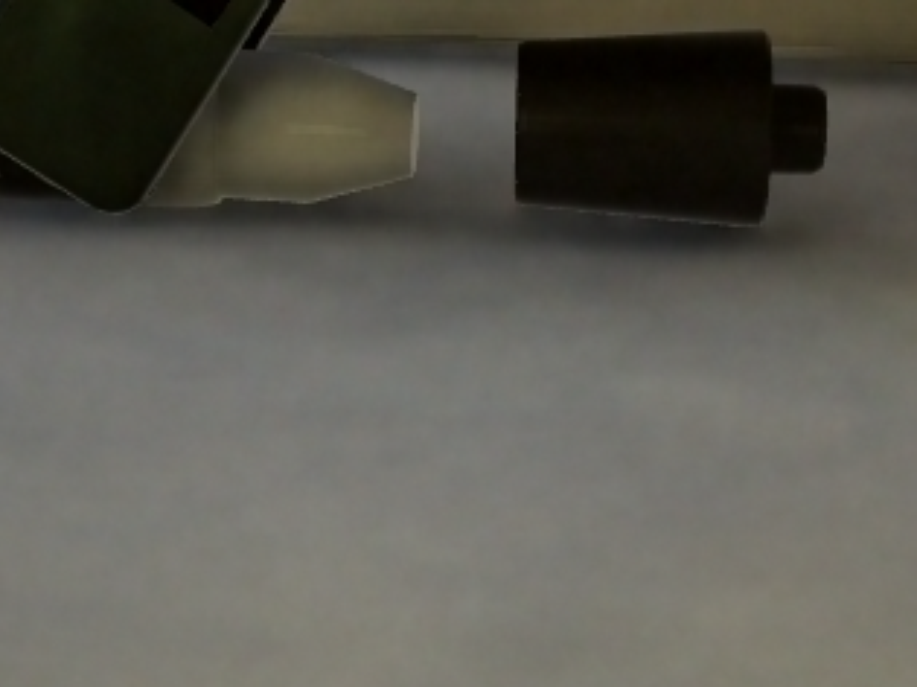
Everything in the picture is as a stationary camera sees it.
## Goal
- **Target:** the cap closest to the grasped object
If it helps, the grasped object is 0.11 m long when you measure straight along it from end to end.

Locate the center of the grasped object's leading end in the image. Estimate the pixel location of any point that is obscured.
(415, 135)

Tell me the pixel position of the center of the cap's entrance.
(516, 123)

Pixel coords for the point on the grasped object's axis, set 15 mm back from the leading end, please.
(262, 125)

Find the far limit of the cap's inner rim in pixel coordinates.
(515, 123)

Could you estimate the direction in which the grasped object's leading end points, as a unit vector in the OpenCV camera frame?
[1.00, 0.07, -0.04]

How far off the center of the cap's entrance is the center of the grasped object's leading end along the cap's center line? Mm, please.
9.7 mm

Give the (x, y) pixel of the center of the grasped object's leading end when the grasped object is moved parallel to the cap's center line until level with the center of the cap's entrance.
(515, 137)

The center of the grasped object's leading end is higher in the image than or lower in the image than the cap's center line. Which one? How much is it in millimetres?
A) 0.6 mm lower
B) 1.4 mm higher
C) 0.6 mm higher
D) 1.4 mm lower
D

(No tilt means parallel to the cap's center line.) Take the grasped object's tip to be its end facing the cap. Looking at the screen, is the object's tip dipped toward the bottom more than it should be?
Yes

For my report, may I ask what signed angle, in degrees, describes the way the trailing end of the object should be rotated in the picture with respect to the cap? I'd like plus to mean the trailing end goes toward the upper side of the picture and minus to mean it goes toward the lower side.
-2°

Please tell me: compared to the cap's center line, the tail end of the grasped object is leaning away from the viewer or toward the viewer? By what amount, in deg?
away, 4 deg

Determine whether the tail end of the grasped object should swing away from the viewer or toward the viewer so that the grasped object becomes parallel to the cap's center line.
toward
